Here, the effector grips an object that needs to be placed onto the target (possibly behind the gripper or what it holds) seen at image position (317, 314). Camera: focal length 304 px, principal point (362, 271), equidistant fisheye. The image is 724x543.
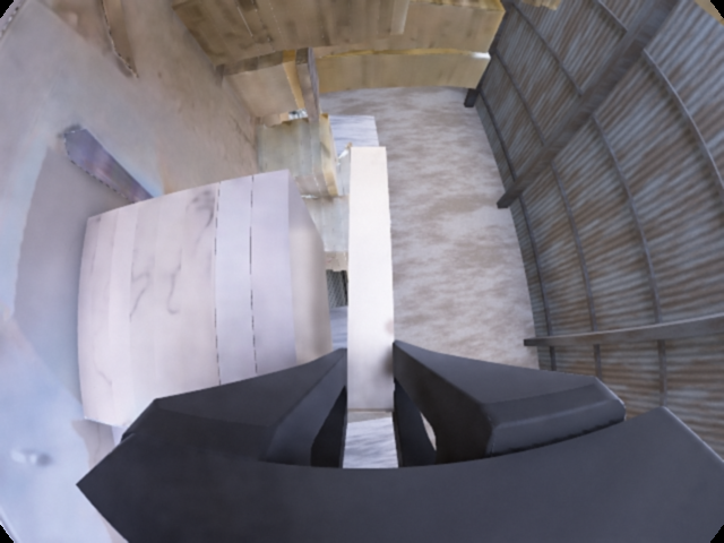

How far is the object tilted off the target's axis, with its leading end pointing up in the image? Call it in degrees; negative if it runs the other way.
6
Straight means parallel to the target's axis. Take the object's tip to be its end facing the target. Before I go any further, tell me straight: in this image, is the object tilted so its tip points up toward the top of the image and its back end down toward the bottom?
Yes
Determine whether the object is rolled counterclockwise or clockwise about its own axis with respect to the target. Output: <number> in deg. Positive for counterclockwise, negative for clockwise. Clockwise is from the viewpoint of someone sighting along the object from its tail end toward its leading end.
-8
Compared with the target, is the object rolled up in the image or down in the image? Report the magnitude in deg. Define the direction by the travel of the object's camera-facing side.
up, 8°
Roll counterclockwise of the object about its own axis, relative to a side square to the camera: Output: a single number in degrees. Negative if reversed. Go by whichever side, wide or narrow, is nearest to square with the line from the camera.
-14
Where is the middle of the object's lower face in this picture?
(354, 300)
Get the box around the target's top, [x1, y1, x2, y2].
[287, 165, 338, 456]
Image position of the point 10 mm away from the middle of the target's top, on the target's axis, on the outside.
(337, 312)
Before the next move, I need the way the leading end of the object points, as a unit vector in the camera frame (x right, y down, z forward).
[-1.00, 0.01, 0.01]
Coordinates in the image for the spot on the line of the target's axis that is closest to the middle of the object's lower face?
(355, 310)
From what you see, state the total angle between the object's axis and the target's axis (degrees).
6°
